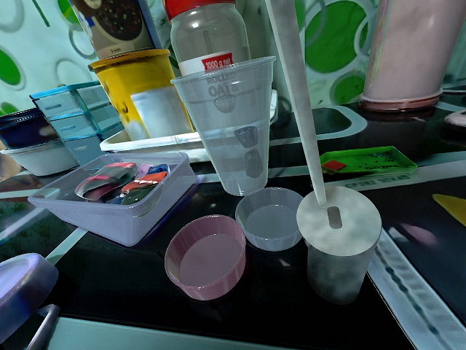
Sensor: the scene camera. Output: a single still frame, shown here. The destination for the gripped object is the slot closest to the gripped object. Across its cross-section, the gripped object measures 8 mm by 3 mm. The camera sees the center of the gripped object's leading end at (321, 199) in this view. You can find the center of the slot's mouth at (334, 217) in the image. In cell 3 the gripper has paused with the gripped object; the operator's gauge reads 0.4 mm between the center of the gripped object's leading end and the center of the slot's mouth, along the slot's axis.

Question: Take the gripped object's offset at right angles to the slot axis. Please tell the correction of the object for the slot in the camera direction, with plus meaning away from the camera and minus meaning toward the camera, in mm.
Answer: -8.2 mm

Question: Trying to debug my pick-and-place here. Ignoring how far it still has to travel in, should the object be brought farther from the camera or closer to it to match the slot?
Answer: Closer

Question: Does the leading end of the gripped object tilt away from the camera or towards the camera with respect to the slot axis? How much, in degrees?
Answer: away, 3 degrees

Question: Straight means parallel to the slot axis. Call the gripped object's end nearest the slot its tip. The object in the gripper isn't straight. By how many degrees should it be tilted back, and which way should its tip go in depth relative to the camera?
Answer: 3°, tip toward the camera

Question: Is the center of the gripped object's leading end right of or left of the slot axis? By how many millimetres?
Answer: left, 3.8 mm

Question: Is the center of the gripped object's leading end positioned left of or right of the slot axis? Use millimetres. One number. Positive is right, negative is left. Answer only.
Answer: -3.8

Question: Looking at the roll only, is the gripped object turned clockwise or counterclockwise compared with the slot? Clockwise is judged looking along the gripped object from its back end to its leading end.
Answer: counterclockwise

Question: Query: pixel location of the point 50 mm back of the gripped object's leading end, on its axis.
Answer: (301, 108)

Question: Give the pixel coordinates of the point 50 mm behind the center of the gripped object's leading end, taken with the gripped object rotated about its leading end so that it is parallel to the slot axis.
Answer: (300, 101)

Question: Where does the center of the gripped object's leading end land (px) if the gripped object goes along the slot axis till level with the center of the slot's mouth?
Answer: (321, 199)
